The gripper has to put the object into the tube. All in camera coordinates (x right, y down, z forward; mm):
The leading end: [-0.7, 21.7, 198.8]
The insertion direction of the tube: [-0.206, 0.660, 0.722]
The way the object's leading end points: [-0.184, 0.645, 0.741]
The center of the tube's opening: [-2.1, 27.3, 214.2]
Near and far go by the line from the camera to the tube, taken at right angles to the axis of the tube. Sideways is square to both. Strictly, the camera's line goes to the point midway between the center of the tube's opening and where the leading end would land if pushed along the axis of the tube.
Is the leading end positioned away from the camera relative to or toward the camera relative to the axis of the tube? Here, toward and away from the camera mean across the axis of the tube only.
toward
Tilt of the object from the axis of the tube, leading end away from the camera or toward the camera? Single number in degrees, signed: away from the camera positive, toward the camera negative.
2
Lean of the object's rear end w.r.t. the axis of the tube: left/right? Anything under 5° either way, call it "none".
none
